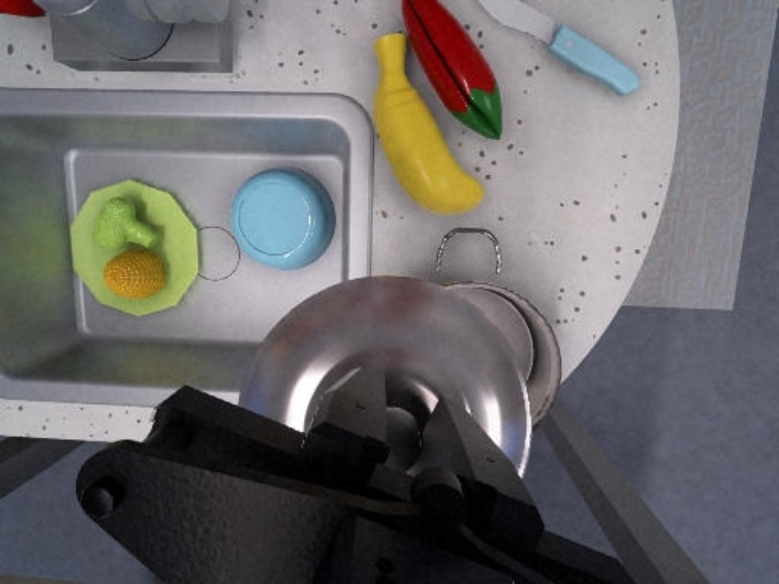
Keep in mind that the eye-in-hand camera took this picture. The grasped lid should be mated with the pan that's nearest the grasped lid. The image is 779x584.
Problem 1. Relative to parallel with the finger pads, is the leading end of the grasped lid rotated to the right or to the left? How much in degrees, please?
Right, 1 degree

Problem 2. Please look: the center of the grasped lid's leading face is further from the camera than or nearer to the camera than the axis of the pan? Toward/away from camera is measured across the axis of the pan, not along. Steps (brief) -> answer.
Leading end at [386, 422], pan at [468, 372]
Gap along the axis ≈ 94.3 mm
Pushed straight on, it lands at [397, 345]
Its miss has a component of 33.6 px nearer to the camera
Scale that way ≈ 1.8 px/mm
Offset = 33.6 / 1.8 = 18.7 mm
=> Nearer

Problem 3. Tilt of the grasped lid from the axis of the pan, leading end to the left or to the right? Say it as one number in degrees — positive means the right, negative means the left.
-8

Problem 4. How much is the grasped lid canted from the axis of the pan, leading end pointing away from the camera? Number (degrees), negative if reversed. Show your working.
If it were straight, the grasped lid would be seen about 25° from end-on
It's seen about 14° from end-on
Its back end leans 25 - 14 = 11° nearer to the camera, so its leading end points further from the camera
=> 11

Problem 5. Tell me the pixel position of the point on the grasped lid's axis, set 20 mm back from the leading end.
[389, 439]

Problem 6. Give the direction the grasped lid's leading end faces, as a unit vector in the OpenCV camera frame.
[-0.05, 0.05, 1.00]

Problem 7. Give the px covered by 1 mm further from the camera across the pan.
1.8

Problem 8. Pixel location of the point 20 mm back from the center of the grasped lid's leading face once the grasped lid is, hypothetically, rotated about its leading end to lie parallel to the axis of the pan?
[382, 452]
